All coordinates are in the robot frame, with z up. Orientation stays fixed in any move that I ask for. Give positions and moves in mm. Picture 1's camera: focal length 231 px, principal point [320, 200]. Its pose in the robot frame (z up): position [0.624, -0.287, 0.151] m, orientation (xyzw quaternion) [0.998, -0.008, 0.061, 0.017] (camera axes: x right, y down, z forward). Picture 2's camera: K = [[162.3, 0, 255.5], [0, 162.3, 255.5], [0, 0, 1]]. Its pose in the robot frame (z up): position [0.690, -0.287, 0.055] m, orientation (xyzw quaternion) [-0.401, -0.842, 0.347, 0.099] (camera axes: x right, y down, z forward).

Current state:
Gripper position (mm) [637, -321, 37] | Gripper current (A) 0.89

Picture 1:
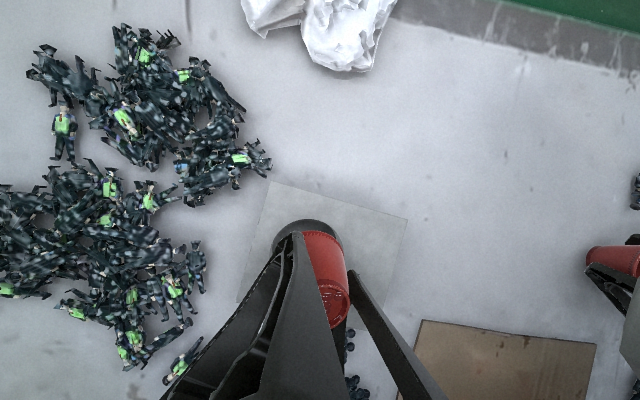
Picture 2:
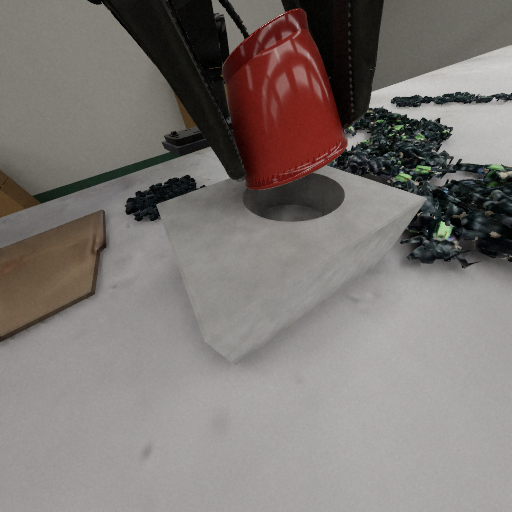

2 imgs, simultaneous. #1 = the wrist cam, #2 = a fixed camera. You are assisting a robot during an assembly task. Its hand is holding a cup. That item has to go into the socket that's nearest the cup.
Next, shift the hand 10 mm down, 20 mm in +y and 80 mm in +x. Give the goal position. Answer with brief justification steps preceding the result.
Now at [637, -321, 37]
Move by [80, 20, -10]
x: 637 + 80 = 717
y: -321 + 20 = -301
z: 37 - 10 = 27
Final answer: [717, -301, 27]

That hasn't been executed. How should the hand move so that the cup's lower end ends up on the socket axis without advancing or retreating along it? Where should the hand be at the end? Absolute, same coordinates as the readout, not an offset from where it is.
[637, -320, 37]
